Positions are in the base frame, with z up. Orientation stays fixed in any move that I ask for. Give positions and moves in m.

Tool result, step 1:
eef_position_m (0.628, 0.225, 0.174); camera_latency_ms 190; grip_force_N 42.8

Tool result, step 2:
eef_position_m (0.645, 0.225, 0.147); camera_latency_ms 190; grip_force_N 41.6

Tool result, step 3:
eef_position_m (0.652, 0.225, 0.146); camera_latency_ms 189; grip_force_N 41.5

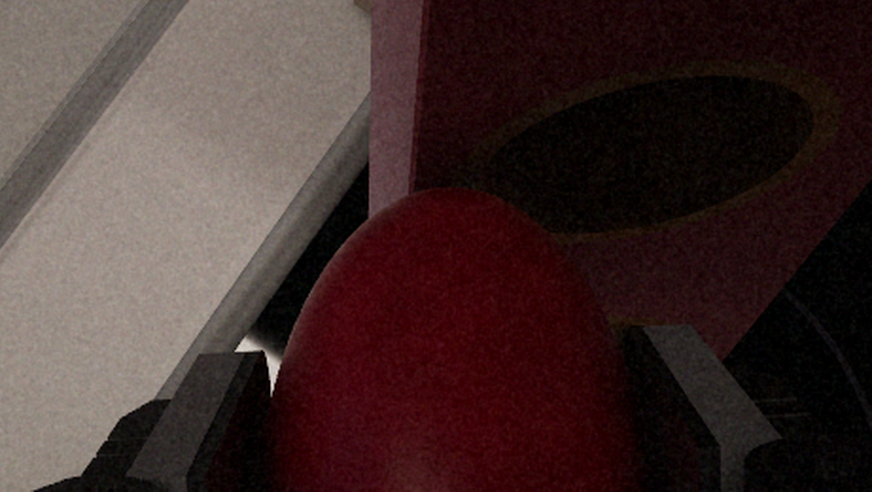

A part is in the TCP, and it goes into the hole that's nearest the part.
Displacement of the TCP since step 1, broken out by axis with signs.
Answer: (0.024, 0.000, -0.028)
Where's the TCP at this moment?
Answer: (0.652, 0.225, 0.146)
